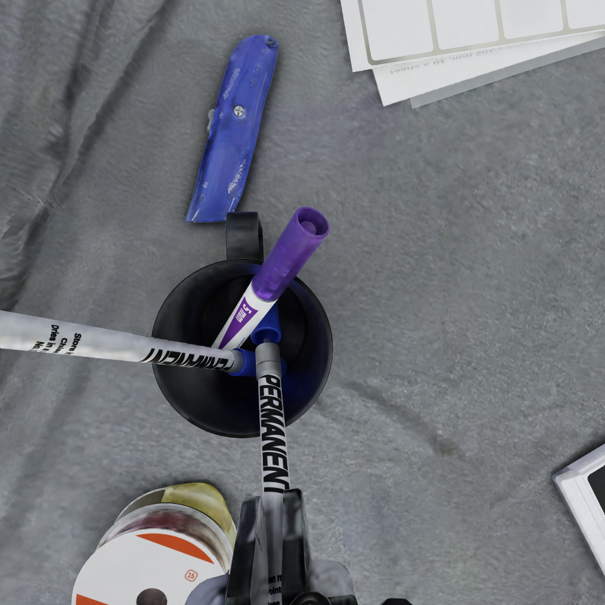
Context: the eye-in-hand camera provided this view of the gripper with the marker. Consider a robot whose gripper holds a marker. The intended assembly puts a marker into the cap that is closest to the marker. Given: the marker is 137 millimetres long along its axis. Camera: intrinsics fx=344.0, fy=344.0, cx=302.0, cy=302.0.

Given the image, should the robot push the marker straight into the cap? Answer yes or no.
Yes. It's lined up and straight, so slide it straight in.
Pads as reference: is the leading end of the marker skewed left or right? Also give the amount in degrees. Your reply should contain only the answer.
Left, 0.5°
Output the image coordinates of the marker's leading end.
(266, 338)
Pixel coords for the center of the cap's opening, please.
(266, 337)
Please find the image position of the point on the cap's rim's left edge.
(253, 338)
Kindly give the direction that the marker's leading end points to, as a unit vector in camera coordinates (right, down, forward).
[-0.12, -0.72, 0.69]
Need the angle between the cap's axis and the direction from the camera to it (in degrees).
50.7°
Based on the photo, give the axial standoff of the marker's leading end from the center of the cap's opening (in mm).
0.6 mm
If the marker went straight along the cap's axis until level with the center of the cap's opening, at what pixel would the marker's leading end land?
(266, 337)
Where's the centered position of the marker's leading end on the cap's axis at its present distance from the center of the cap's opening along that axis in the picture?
(266, 338)
